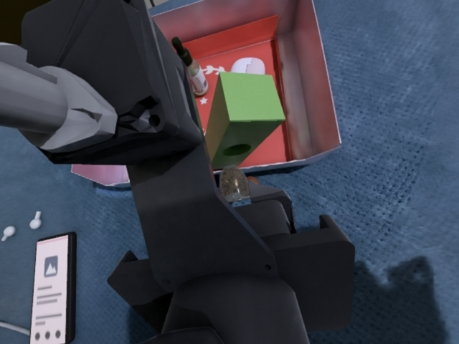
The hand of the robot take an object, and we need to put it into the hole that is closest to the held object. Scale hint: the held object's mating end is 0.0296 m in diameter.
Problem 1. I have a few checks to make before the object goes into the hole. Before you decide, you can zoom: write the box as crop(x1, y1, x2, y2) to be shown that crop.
crop(190, 110, 290, 210)
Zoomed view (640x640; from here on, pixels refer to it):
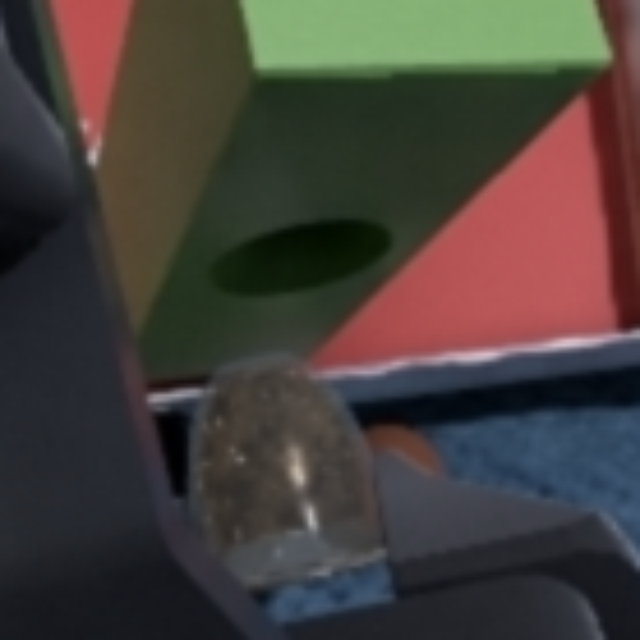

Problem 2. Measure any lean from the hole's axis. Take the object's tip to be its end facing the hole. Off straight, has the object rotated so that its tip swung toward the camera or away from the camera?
Toward the camera

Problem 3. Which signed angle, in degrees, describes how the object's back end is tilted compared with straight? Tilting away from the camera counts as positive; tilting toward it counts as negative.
+6°

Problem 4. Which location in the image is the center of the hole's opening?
[300, 260]

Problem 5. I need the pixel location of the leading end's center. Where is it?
[254, 362]

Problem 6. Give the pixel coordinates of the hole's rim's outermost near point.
[296, 225]

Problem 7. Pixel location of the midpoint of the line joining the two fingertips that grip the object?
[294, 506]

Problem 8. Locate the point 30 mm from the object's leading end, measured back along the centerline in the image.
[296, 546]

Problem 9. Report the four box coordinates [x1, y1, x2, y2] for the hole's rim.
[207, 219, 393, 295]

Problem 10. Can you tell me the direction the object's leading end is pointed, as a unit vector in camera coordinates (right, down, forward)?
[-0.22, -0.97, 0.12]

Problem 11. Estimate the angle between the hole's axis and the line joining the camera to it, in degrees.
70°

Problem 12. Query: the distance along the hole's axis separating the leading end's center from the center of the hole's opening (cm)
1.53 cm

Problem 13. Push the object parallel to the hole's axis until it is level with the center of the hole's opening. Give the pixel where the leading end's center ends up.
[236, 274]

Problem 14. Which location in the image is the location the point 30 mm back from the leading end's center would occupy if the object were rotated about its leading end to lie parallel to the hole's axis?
[291, 547]

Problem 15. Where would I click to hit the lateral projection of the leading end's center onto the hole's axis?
[319, 348]
